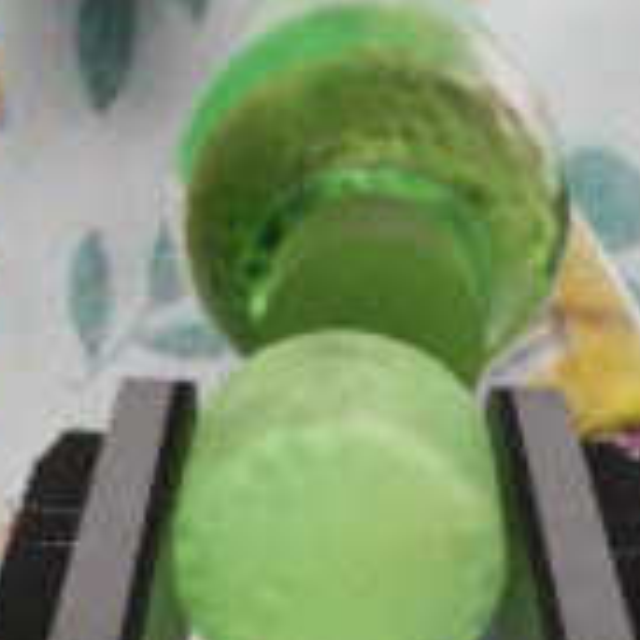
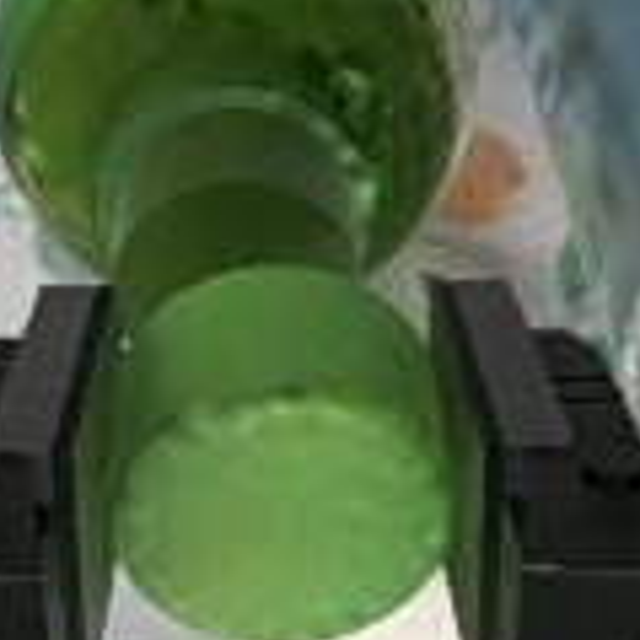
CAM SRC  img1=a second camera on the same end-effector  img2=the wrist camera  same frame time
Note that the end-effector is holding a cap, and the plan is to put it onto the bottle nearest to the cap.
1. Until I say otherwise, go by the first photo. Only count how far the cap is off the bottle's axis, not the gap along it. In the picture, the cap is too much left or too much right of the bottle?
Too much left
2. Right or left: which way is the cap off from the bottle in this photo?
It's off to the left.
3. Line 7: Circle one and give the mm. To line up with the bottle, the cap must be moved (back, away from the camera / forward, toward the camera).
Forward, toward the camera, 2.7 mm
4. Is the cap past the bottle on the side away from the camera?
Yes
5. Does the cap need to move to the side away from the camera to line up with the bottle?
No
